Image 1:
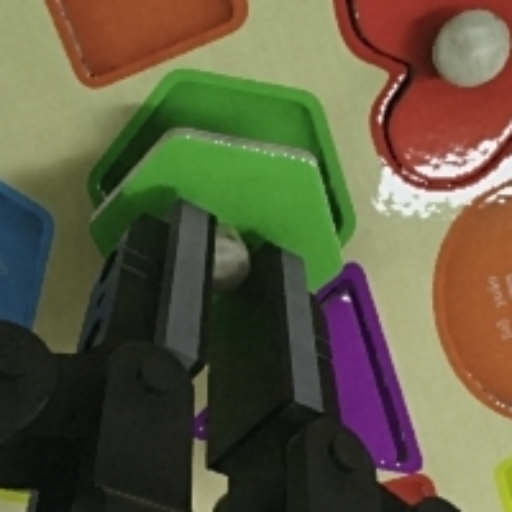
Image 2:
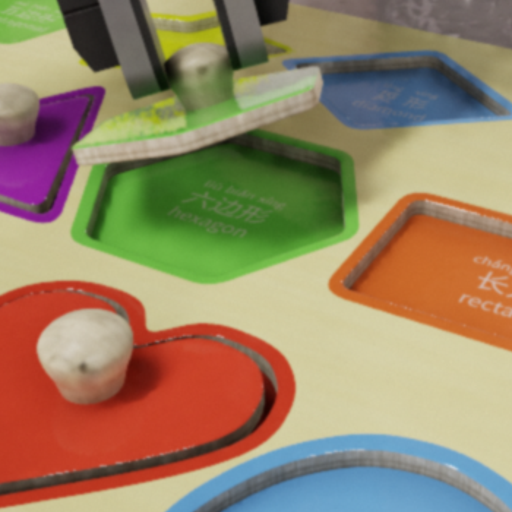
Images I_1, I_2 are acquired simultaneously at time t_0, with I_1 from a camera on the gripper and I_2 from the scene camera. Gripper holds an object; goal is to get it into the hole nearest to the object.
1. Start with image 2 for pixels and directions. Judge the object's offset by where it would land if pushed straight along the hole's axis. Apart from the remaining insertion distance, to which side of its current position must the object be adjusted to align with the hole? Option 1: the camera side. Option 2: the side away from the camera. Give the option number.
1

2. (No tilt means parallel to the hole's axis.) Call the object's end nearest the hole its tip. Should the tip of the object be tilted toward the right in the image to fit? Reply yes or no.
no

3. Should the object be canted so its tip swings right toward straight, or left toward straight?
Left

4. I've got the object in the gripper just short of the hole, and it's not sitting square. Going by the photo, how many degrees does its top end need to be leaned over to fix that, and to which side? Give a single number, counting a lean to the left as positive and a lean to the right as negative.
-12°

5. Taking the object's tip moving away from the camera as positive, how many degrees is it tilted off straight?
-18°

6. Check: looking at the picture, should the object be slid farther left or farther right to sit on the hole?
Farther right
